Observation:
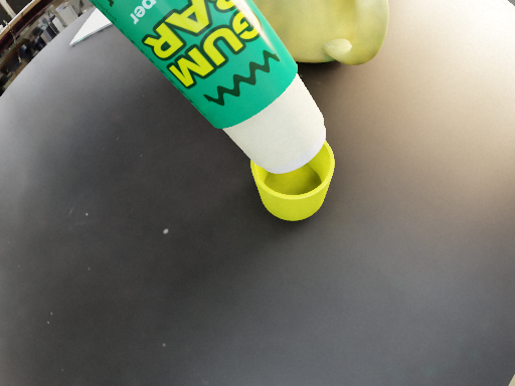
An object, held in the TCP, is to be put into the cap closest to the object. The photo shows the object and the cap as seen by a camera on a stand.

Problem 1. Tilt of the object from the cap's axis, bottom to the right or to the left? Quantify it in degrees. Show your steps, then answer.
Bottom at [292, 145]
50 mm back along its center line: [191, 19]
If it were straight, that would be at [286, 0]
The difference has a component of 108.2 px to the left
At about 4.6 px/mm, that's 108.2 / 4.6 = 23.5 mm
Its top leans asin(23.5 / 50) = 28° that way, so its bottom points to the right
Answer: 28 deg right

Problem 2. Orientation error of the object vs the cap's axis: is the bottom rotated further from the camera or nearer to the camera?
Nearer

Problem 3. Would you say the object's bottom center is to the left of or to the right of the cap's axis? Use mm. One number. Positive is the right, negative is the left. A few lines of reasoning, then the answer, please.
Bottom at [292, 145], cap at [292, 159]
Gap along the axis ≈ 8.6 mm
Pushed straight in, it lands at [292, 158]
Its miss has a component of 0.4 px to the right
Scale that way ≈ 2.75 px/mm
Offset = 0.4 / 2.75 = 0.1 mm
Answer: 0.1
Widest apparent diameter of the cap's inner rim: 75 px
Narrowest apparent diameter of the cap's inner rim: 65 px
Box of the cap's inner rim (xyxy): [255, 129, 329, 194]
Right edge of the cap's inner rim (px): [330, 159]
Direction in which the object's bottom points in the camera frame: [0.56, 0.55, 0.62]
